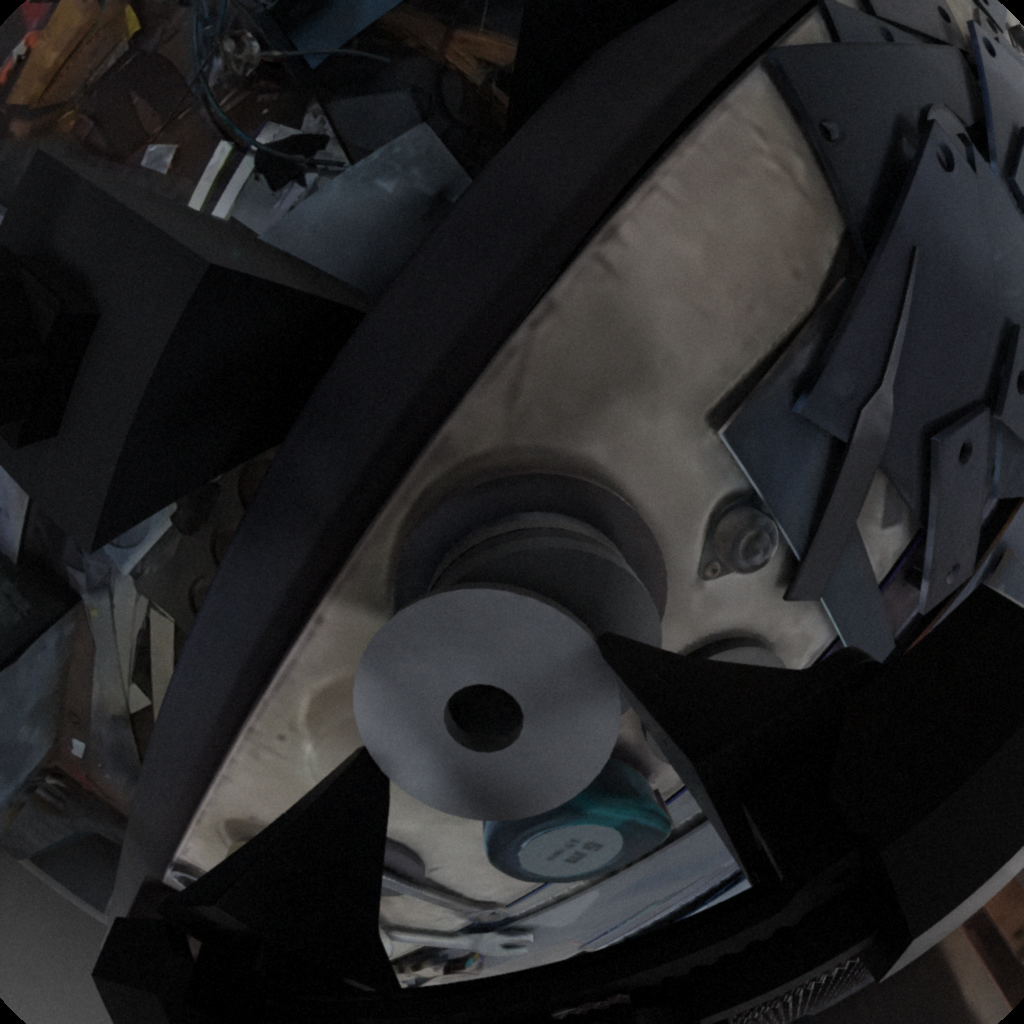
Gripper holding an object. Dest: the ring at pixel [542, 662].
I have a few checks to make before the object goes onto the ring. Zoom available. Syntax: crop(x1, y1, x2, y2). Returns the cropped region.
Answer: crop(200, 420, 770, 990)
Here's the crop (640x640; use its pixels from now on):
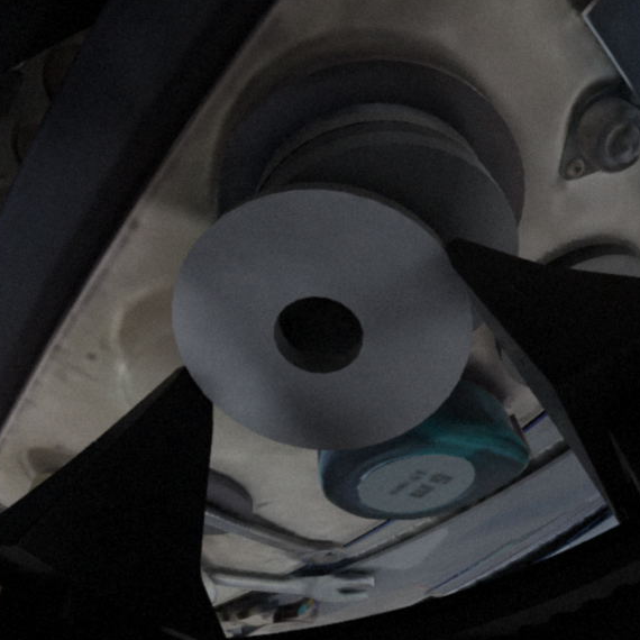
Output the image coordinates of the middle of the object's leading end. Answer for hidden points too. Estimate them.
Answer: (321, 322)
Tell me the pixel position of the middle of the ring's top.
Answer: (384, 272)
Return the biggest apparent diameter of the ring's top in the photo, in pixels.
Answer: 276
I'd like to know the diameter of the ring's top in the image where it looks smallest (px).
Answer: 221
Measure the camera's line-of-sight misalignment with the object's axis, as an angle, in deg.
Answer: 28.4
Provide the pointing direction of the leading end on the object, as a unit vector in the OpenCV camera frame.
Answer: [0.05, -0.08, 1.00]
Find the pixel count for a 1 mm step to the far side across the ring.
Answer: 3.0
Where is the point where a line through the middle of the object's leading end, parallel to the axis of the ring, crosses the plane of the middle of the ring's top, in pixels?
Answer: (320, 297)
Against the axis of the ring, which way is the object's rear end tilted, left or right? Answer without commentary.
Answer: Left
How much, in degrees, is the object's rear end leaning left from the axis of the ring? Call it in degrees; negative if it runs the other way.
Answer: 5.8
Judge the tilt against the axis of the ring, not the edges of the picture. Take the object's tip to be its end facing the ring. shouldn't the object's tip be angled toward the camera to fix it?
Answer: yes
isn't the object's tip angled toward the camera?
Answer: no
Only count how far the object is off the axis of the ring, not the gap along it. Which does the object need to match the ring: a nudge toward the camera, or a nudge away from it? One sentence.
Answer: It needs a nudge toward the camera.
